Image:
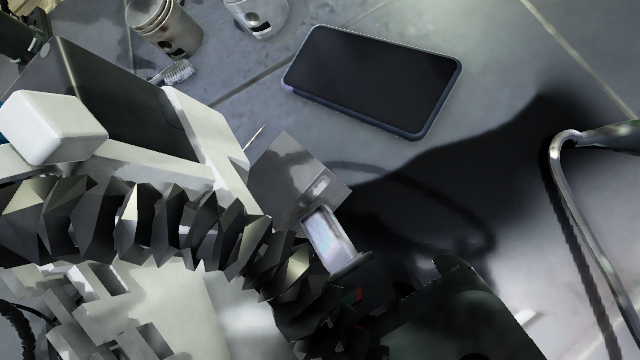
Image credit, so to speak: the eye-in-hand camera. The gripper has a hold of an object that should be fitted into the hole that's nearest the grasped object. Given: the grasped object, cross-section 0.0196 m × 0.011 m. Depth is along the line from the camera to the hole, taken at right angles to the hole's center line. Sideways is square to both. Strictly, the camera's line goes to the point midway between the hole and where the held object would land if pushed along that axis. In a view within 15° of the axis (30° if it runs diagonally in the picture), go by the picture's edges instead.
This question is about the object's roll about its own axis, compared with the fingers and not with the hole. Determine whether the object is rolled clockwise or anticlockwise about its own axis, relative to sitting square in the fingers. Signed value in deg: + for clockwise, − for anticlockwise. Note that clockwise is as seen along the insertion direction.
0.0

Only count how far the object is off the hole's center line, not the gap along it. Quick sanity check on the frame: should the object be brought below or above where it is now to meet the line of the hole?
Above

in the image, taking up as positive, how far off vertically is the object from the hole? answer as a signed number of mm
-9 mm

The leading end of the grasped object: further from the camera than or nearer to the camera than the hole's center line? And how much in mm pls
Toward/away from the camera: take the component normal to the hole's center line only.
3 mm nearer

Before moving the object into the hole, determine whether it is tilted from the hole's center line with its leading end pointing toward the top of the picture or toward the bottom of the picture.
Up

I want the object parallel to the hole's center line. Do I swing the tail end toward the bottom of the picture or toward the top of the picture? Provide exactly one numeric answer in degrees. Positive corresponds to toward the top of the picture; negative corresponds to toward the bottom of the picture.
+13.3
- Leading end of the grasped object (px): [312, 211]
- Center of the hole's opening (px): [314, 193]
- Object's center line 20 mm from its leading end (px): [329, 239]
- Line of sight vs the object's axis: 72.7°
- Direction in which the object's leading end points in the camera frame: [-0.50, -0.78, 0.38]
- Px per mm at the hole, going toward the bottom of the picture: 1.5
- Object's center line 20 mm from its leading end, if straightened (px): [334, 234]
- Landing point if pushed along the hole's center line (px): [302, 201]
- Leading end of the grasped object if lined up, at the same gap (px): [324, 202]
